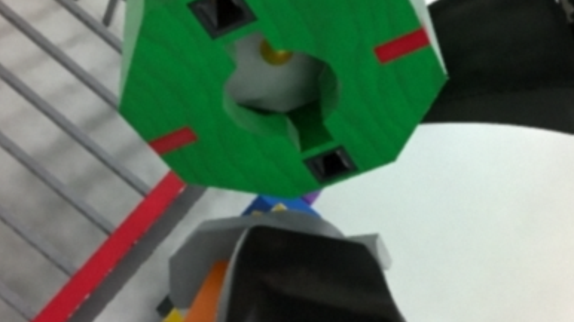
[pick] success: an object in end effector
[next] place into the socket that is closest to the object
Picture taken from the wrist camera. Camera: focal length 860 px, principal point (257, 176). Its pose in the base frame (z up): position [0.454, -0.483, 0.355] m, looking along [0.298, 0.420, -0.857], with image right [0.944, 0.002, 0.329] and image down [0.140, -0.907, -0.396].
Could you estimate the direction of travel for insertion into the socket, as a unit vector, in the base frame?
[0.03, 0.96, -0.28]
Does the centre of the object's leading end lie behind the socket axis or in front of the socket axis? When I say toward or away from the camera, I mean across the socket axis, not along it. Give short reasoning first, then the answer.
Leading end at (301, 251), socket at (281, 95)
Gap along the axis ≈ 39.8 mm
Pushed straight in, it lands at (284, 102)
Its miss has a component of 7.4 px away from the viewer
Scale that way ≈ 3.31 px/mm
Offset = 7.4 / 3.31 = 2.2 mm
=> behind
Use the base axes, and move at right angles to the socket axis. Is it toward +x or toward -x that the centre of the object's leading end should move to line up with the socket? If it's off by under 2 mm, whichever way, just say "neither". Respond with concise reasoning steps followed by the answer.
Move to the right ≈ -0.5 mm, along [0.91, 0.09, 0.40]
Move away from the viewer ≈ -2.2 mm, along [0.41, -0.27, -0.87]
x: -0.5 × 0.91 + -2.2 × 0.41 = -1.4 mm
=> neither
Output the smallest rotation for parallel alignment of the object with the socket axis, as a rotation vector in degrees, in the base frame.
[0, 7, 24]
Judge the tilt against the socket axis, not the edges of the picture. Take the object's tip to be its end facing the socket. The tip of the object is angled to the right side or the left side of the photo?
It is angled to the right side.
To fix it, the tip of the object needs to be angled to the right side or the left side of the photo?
It needs to be angled to the left side.
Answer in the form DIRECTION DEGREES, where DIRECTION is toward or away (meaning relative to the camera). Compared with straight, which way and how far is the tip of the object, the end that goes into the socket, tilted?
away 11
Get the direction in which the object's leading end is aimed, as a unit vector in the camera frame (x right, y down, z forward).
[0.34, -0.62, 0.71]
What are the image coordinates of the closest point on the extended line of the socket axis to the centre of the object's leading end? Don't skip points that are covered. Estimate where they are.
(297, 244)
